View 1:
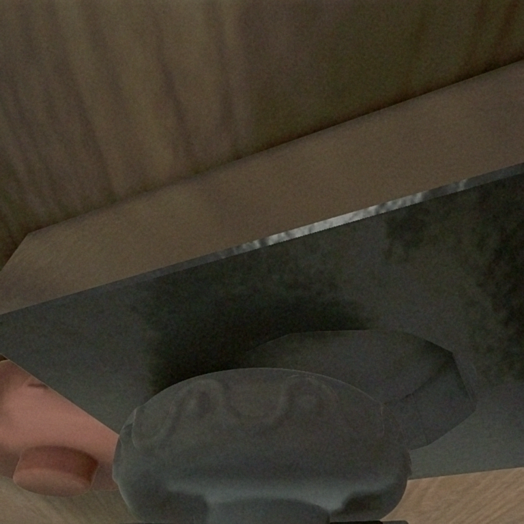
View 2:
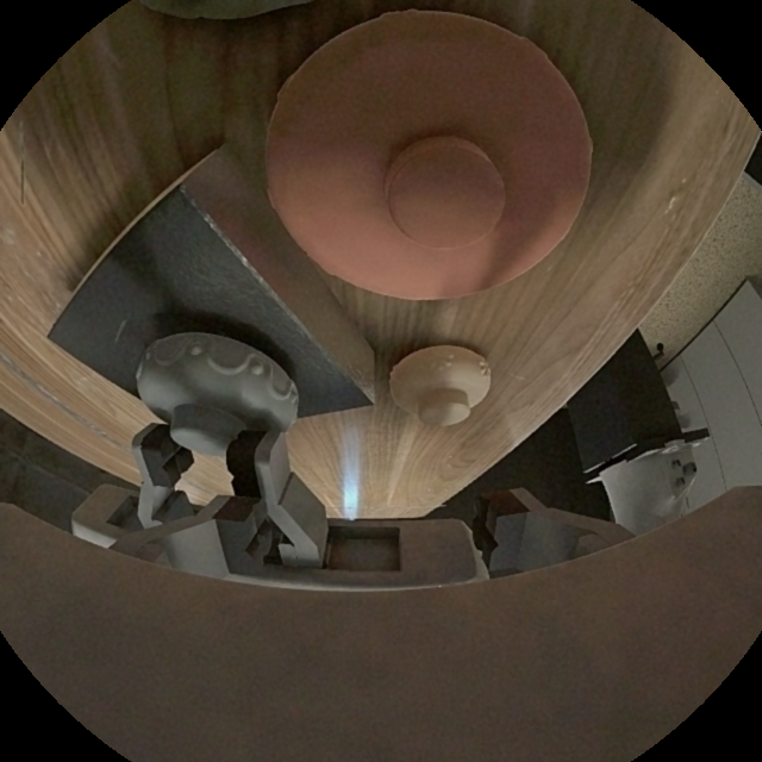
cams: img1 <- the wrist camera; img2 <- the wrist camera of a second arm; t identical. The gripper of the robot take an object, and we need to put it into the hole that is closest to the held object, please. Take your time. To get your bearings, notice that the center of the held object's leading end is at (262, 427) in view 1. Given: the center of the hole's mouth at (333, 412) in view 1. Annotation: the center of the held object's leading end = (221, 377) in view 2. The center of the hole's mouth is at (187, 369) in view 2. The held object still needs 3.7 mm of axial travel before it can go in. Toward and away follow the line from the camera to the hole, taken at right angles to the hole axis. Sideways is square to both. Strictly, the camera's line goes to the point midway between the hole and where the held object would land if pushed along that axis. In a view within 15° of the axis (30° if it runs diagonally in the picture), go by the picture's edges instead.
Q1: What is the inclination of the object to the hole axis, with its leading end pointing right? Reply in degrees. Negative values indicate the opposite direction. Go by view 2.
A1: 0.6

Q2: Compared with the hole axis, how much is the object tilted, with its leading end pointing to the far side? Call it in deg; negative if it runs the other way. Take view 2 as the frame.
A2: 0.2
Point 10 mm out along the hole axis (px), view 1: (339, 456)
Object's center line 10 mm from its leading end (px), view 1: (262, 473)
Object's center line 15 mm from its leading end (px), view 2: (211, 413)
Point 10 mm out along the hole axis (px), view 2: (180, 391)
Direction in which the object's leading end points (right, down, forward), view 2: [-0.01, -0.85, 0.52]
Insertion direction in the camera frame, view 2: [-0.02, -0.86, 0.51]
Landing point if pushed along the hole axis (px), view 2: (223, 368)
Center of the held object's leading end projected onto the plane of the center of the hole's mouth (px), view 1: (262, 411)
